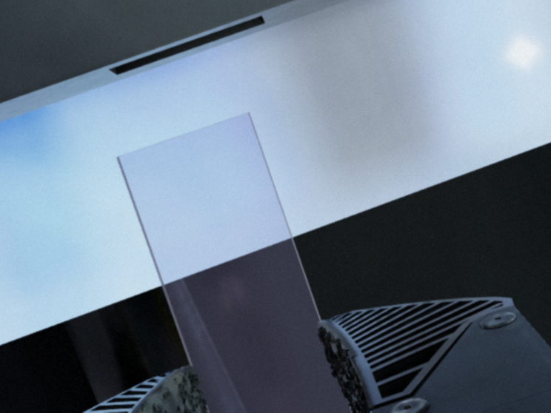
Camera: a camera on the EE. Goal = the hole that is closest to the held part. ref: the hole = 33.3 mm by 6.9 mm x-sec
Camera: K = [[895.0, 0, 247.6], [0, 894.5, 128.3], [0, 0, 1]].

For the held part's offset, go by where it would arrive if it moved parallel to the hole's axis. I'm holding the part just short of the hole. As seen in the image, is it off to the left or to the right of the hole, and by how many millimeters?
To the left, 6.5 mm
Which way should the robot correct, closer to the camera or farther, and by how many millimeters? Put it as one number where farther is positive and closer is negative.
+7.2 mm
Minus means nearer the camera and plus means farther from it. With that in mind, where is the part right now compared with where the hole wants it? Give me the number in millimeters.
-7.2 mm
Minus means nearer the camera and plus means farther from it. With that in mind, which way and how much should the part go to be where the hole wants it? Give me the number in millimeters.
+7.2 mm
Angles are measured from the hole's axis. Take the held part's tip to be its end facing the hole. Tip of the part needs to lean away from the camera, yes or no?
Yes
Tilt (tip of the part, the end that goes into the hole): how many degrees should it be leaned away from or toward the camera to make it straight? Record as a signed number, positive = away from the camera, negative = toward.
11°
